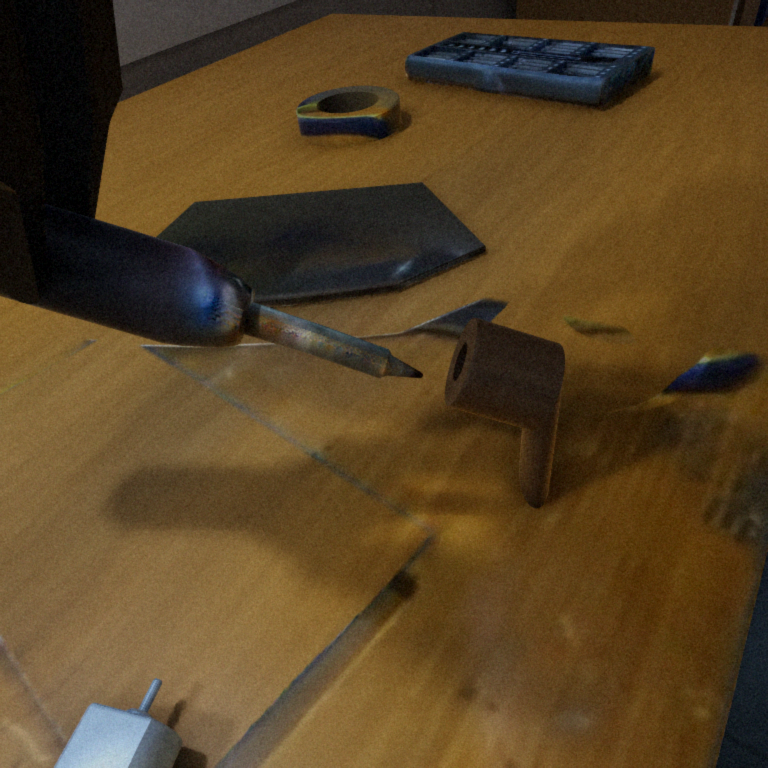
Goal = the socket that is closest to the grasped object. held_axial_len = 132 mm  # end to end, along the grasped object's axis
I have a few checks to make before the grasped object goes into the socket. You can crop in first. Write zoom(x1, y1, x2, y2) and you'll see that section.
zoom(330, 280, 540, 490)
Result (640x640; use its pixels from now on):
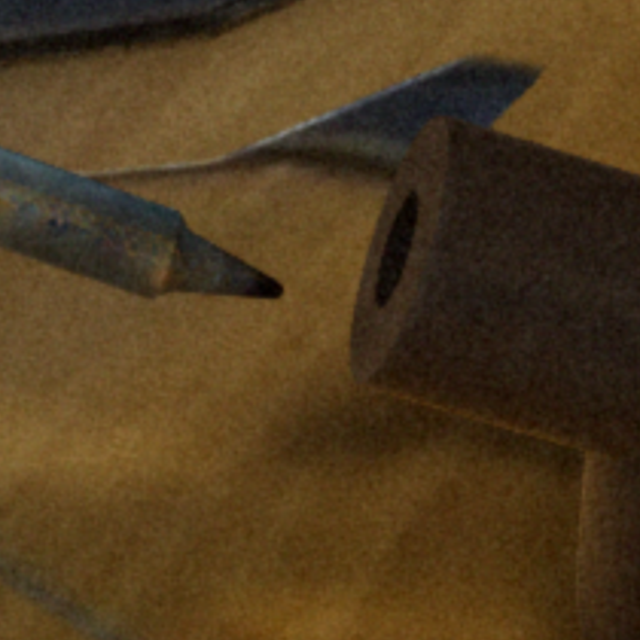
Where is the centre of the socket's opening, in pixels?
[396, 249]
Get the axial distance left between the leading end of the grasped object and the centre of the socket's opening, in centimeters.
0.86 cm
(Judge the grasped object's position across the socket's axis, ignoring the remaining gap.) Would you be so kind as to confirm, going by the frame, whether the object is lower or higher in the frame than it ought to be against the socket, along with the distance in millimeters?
Lower, 5.5 mm
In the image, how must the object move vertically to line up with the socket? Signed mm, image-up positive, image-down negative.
+5.5 mm
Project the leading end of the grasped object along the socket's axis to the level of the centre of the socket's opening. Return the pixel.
[394, 325]
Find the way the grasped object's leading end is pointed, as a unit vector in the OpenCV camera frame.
[0.95, 0.28, 0.11]
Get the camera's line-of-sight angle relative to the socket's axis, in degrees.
78°
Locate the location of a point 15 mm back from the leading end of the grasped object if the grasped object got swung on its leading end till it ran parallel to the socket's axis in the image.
[85, 234]
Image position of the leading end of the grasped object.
[283, 292]
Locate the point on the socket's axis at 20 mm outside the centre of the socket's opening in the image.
[147, 175]
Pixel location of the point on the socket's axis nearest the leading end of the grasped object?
[290, 218]
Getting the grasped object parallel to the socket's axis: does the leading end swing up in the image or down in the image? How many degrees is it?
0°
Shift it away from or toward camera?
Away
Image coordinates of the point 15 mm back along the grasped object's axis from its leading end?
[85, 234]
